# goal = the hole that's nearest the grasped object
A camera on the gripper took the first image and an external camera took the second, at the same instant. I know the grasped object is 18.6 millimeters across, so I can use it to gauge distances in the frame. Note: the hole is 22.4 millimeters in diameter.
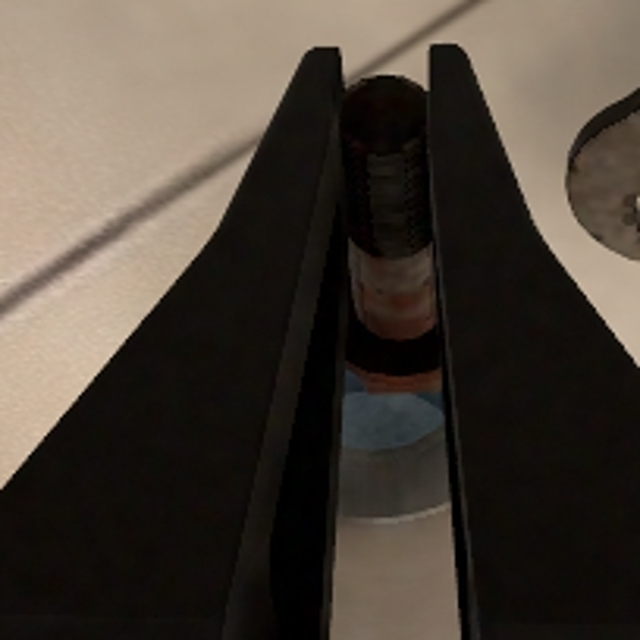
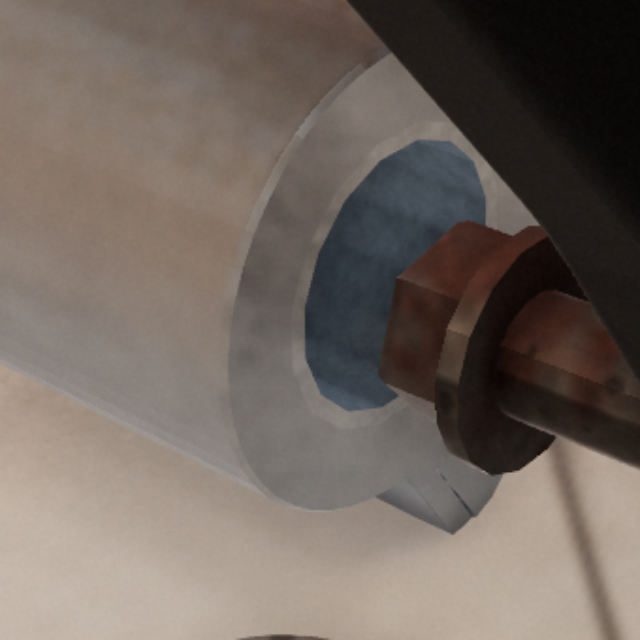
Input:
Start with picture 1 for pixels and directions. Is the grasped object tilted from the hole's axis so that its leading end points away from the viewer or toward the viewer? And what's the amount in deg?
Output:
1° away
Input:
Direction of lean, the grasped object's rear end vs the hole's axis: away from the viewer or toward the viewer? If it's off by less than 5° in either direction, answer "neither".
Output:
neither
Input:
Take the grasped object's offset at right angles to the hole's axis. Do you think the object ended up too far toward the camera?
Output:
Yes
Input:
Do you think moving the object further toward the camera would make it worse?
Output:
Yes
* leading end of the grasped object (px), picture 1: (402, 343)
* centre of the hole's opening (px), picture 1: (372, 364)
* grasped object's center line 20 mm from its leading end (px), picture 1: (394, 246)
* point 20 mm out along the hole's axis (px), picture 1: (365, 269)
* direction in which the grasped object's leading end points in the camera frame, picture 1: [0.11, 0.64, 0.76]
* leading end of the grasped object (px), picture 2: (438, 317)
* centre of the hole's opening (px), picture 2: (399, 276)
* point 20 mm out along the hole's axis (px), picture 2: (607, 362)
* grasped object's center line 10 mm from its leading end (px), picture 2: (545, 358)
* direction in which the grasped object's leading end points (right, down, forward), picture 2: [-0.78, -0.28, 0.56]
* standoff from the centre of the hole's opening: 7.1 mm
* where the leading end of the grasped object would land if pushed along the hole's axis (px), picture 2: (366, 287)
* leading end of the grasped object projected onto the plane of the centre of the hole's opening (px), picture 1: (404, 375)
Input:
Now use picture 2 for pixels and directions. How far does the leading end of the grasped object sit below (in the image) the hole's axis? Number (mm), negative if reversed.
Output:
1.8
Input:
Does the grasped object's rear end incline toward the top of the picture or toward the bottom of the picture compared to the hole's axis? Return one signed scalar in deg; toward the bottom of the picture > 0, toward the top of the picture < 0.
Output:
-1
